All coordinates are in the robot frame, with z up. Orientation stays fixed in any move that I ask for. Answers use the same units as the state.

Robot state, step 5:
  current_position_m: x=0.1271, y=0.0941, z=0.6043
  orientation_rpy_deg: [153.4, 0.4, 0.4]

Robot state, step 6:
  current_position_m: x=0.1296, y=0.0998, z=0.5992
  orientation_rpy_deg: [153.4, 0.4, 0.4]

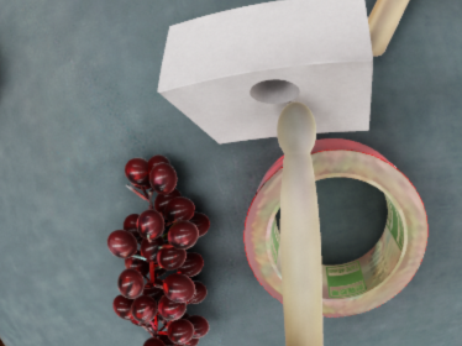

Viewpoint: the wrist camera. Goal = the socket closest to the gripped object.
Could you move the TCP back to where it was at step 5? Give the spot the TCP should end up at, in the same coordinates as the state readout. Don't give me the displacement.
x=0.1271, y=0.0941, z=0.6043
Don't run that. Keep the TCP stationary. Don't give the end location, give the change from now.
x=0.0000, y=0.0000, z=0.0000
